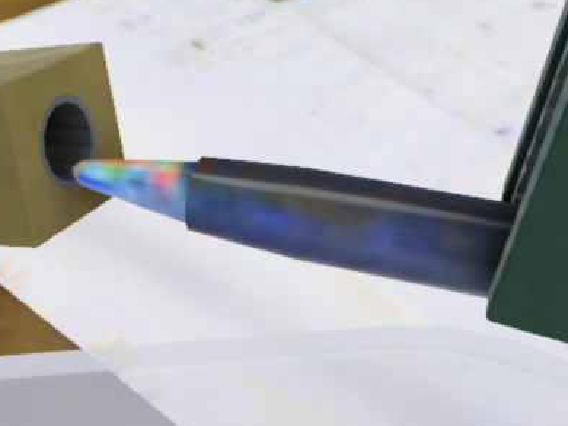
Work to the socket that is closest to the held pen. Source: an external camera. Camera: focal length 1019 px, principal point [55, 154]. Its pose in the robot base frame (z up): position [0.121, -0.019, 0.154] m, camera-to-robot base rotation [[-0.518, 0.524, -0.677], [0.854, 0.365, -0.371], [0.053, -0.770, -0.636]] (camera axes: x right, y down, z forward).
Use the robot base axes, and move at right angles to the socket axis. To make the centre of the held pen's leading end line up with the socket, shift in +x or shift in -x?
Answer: -x
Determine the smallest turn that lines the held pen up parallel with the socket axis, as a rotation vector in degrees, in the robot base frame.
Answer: [16, 3, -7]
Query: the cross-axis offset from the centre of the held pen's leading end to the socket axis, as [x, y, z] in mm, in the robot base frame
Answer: [-2.9, -1.3, 2.7]
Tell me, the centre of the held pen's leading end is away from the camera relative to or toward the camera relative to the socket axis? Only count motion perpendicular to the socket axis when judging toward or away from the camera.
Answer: Toward
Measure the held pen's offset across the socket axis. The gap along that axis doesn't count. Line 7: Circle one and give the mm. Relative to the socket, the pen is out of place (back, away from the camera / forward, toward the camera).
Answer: Forward, toward the camera, 0.9 mm
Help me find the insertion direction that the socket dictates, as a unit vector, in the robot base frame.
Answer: [0.00, -0.90, -0.43]
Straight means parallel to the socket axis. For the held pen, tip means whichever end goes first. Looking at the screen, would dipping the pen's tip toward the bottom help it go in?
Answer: Yes
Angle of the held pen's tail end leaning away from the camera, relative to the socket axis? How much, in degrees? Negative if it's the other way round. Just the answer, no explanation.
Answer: 15.2
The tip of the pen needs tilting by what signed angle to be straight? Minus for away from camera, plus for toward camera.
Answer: -15.2°
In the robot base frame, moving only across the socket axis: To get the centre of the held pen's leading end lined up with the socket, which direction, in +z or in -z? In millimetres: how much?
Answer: 2.7 mm +z
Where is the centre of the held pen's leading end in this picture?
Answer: [72, 170]
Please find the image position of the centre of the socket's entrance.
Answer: [68, 141]
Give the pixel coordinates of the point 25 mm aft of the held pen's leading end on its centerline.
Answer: [244, 202]
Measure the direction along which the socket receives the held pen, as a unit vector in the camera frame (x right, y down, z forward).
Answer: [-0.79, 0.01, 0.61]
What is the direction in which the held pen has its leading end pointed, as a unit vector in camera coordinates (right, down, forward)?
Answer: [-0.91, -0.16, 0.38]
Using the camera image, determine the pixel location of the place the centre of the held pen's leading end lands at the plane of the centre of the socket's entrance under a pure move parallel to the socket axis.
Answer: [64, 170]
